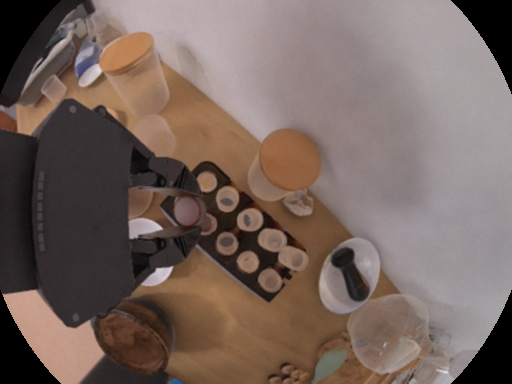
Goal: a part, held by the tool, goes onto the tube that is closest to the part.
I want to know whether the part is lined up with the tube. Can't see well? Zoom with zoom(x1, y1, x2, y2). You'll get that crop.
zoom(150, 160, 250, 260)
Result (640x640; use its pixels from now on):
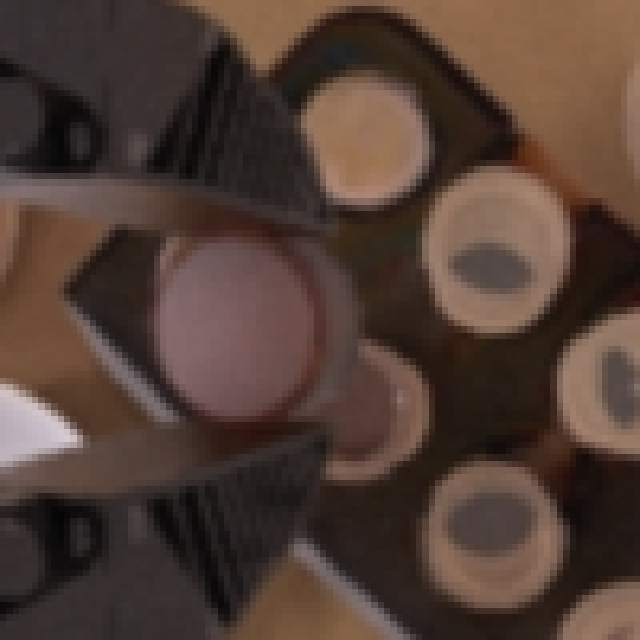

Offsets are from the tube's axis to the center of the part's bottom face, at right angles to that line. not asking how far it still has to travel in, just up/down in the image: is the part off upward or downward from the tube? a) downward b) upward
b

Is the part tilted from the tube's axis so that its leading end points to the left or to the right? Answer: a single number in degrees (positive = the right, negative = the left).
15

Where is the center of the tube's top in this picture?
(342, 409)

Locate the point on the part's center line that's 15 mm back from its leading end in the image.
(234, 328)

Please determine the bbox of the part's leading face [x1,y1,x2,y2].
[190, 228, 364, 420]

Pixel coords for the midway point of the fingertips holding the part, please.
(262, 328)

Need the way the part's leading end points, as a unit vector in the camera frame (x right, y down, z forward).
[0.08, 0.06, 0.99]

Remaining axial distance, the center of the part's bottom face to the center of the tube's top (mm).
Can't tell exactly when looking along the axis: probably 18 to 43 mm. A look from the side would settle it.

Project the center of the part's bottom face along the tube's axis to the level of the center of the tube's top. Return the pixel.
(306, 338)
